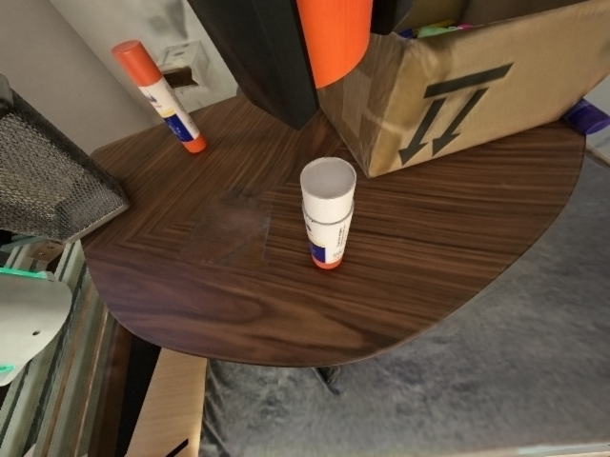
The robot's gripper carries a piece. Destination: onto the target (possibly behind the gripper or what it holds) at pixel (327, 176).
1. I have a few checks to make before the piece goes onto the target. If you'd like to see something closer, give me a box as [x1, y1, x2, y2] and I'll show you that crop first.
[170, 0, 470, 300]
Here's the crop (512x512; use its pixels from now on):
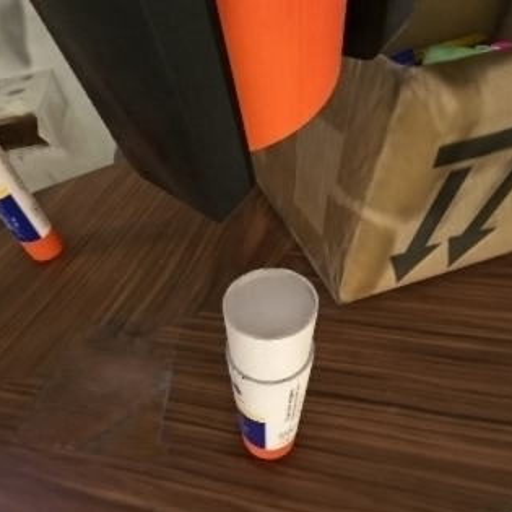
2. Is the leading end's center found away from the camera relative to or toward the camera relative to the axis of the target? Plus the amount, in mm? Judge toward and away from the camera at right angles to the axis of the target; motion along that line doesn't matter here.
away, 4.3 mm
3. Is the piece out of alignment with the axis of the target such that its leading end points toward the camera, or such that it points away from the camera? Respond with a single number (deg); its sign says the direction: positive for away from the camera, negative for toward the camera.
13
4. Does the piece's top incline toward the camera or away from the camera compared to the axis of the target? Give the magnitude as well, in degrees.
toward, 13 deg
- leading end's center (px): [242, 82]
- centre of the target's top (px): [269, 301]
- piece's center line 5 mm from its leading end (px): [235, 37]
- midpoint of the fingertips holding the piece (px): [260, 107]
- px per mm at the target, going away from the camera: 3.0
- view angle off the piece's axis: 59 deg
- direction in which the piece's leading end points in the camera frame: [0.20, 0.25, 0.95]
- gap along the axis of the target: 40.4 mm
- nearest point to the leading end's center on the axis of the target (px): [271, 92]
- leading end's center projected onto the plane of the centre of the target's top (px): [253, 289]
